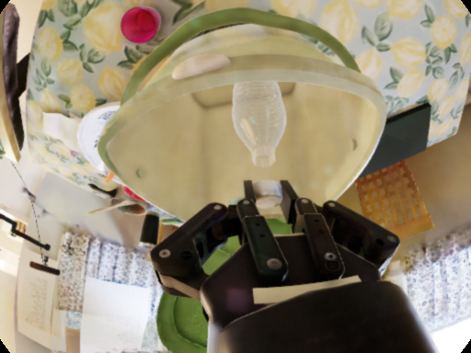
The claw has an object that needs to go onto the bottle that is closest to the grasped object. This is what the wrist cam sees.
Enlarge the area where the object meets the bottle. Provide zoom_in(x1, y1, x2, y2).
zoom_in(190, 110, 290, 210)
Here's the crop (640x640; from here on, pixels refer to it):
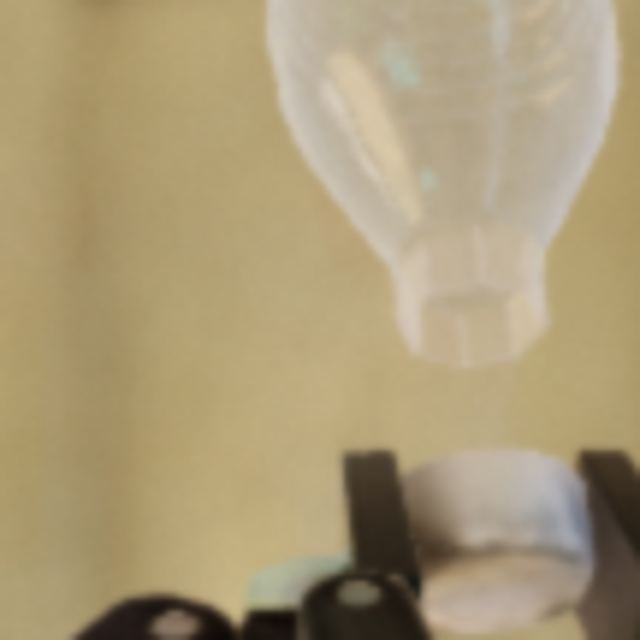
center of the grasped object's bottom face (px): [483, 499]
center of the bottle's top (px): [472, 325]
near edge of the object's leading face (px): [479, 444]
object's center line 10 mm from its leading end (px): [489, 565]
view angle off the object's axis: 61°
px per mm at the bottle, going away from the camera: 3.9
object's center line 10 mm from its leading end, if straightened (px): [488, 565]
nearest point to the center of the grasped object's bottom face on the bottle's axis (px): [487, 511]
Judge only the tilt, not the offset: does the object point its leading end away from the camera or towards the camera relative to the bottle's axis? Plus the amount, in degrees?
1° away
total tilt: 2°
